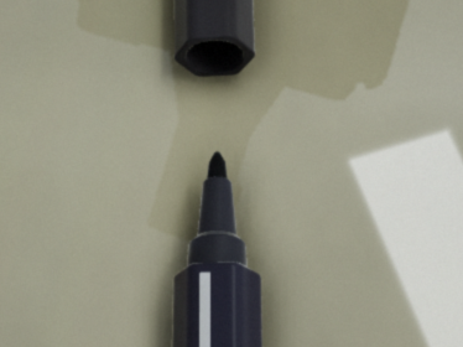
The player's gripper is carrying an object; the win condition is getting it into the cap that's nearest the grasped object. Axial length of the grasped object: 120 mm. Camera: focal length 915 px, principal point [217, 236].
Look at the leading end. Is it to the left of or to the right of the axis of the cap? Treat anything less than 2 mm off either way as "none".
none

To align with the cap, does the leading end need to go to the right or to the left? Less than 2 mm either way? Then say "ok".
ok

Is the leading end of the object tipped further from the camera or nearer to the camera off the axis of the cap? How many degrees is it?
0°

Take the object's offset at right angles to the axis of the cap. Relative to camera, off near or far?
Near
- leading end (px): [217, 151]
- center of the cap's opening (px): [214, 57]
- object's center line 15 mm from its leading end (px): [217, 256]
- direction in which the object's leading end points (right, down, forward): [0.00, -0.92, 0.38]
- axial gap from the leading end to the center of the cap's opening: 16.3 mm
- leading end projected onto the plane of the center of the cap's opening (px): [215, 48]
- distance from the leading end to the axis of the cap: 2.4 mm
